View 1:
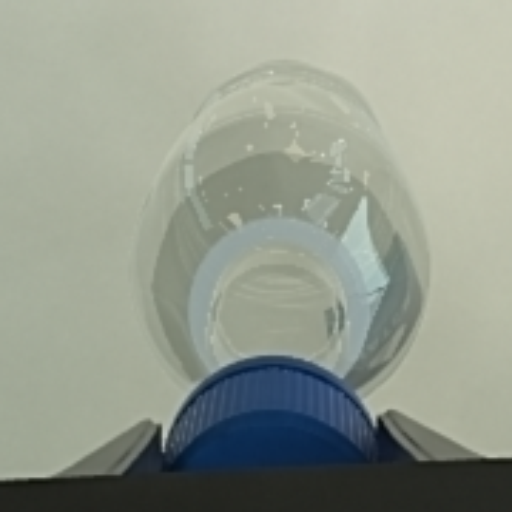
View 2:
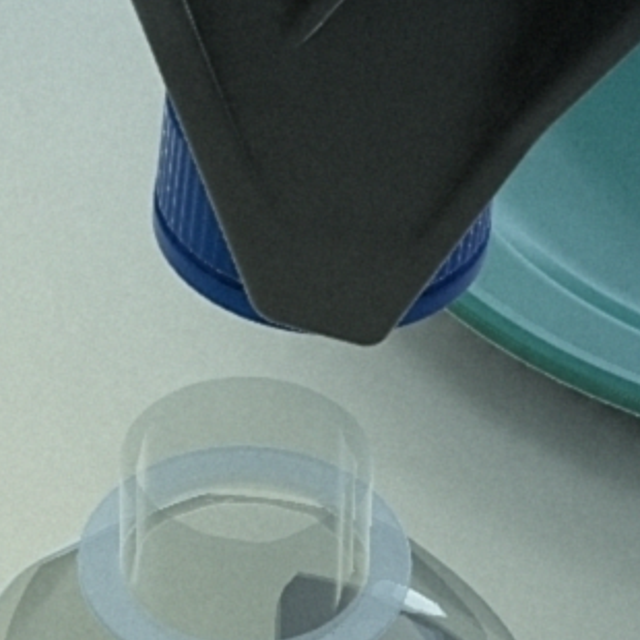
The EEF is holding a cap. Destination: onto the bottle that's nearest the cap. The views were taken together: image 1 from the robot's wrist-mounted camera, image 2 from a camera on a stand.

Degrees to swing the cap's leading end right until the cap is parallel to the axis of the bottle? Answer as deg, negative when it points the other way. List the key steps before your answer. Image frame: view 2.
Leading end at (319, 226)
10 mm back along its center line: (330, 138)
If it were straight, that would be at (322, 139)
The difference has a component of 7.8 px right
At about 11.4 px/mm, that's 7.8 / 11.4 = 0.7 mm
Its back end leans asin(0.7 / 10) = 4° that way, so its leading end points left
Answer: 4
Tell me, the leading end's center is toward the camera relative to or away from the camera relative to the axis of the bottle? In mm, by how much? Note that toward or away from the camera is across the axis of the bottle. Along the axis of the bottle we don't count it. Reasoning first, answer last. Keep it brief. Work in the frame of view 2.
View 2: leading end at (319, 226), bottle at (246, 461)
View 1: leading end at (272, 465), bottle at (277, 338)
Let g be the gap along the axis, d the offset away from view 2's camera, and s the offset to the right in view 2
s ≈ 6.2 mm
In view 2 it looks 21.0 mm out along the axis: 0.73 g + 0.68 d - 0.01 s = 21.0
In view 1 it looks -0.1 mm across the axis (right is positive): 0.99 d - 0.14 s = -0.1
Solving: g = 28.1 mm, d = 0.8 mm
Answer: Away, 0.8 mm
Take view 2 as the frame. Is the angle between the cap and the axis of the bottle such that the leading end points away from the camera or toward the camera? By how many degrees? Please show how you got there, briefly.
Leading end at (319, 226)
10 mm back along its center line: (330, 138)
If it were straight, that would be at (322, 139)
The difference has a component of 0.9 px away from the camera
At about 7.19 px/mm, that's 0.9 / 7.19 = 0.1 mm
Its back end leans asin(0.1 / 10) = 1° that way, so its leading end points toward the camera
Answer: Toward, 1°
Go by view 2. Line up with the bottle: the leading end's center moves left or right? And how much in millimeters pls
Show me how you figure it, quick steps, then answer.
Leading end at (319, 226), bottle at (246, 461)
Gap along the axis ≈ 28.0 mm
Pushed straight on, it lands at (312, 457)
Its miss has a component of 66.1 px right
Scale that way ≈ 10.68 px/mm
Offset = 66.1 / 10.68 = 6.2 mm
Answer: Left, 6.2 mm
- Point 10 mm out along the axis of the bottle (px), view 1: (277, 363)
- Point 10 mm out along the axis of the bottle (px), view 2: (247, 381)
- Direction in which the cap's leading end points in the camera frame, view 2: [-0.04, 0.72, 0.69]
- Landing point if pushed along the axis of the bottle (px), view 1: (275, 378)
